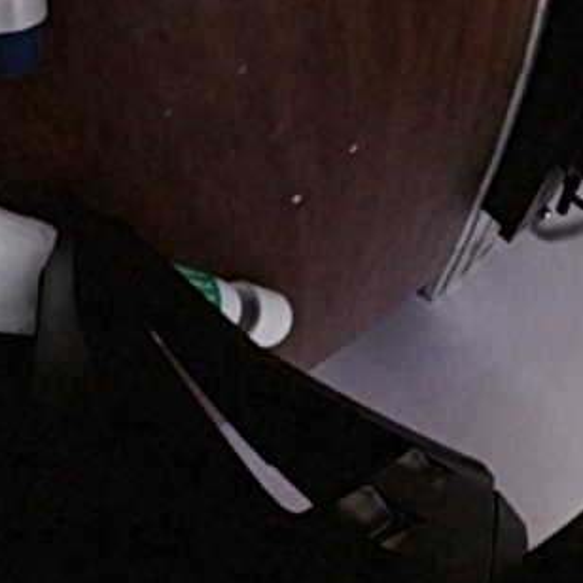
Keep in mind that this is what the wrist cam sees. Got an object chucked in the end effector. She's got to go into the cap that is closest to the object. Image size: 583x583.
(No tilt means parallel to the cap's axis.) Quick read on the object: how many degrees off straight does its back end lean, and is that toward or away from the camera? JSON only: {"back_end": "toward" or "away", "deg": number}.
{"back_end": "toward", "deg": 4}
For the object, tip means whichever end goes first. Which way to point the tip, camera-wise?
Toward the camera.
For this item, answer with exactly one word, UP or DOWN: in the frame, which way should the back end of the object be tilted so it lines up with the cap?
UP
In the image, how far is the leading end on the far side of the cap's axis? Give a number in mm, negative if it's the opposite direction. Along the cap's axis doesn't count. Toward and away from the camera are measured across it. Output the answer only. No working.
-2.5
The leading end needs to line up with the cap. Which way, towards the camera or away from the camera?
away
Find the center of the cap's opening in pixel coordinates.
[232, 311]
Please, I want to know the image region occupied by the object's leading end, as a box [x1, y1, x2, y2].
[195, 281, 242, 335]
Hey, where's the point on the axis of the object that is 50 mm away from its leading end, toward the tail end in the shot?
[79, 287]
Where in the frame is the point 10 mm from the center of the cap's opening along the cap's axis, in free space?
[213, 307]
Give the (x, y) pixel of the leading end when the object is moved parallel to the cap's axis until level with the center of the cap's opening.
[239, 313]
